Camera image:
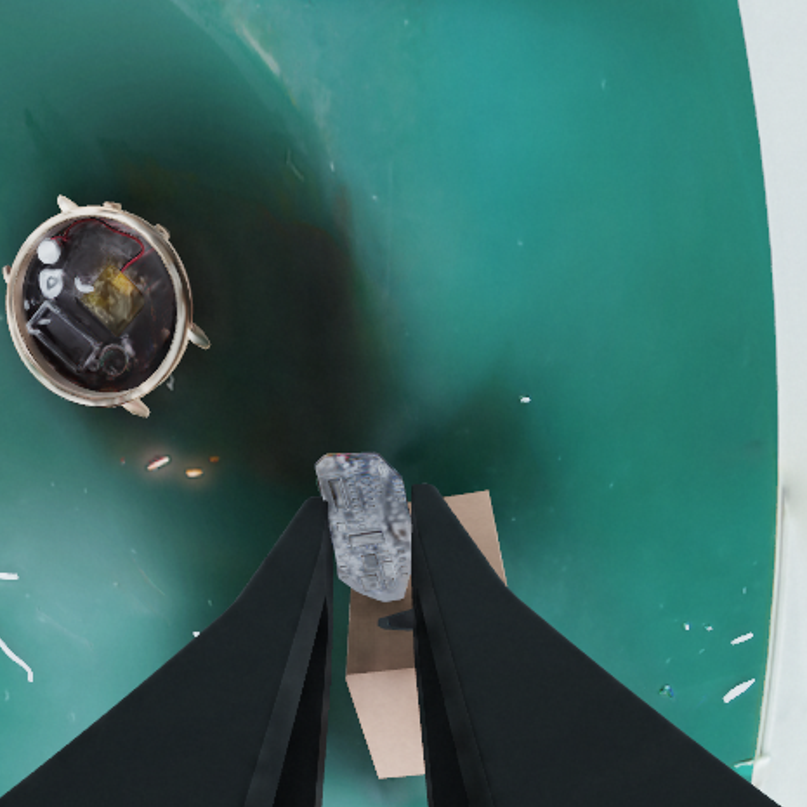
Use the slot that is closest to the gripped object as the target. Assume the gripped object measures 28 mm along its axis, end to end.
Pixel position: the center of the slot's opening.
[433, 616]
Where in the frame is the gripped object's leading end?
[389, 599]
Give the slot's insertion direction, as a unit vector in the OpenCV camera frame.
[0.18, 0.94, 0.30]
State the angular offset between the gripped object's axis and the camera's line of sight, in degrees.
48
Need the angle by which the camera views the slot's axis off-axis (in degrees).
45
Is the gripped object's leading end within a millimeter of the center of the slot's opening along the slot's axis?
no
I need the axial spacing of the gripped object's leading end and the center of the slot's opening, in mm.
4.5
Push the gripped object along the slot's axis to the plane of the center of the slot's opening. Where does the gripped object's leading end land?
[394, 619]
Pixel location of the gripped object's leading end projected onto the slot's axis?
[429, 596]
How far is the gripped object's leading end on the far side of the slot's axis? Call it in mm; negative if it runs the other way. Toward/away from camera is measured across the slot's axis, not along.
1.3
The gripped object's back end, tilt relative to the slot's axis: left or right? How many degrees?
1° left
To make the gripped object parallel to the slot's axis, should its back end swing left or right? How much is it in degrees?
1° right
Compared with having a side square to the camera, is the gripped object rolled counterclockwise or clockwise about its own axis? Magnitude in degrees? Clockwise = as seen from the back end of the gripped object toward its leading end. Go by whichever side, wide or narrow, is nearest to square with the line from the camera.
10° clockwise
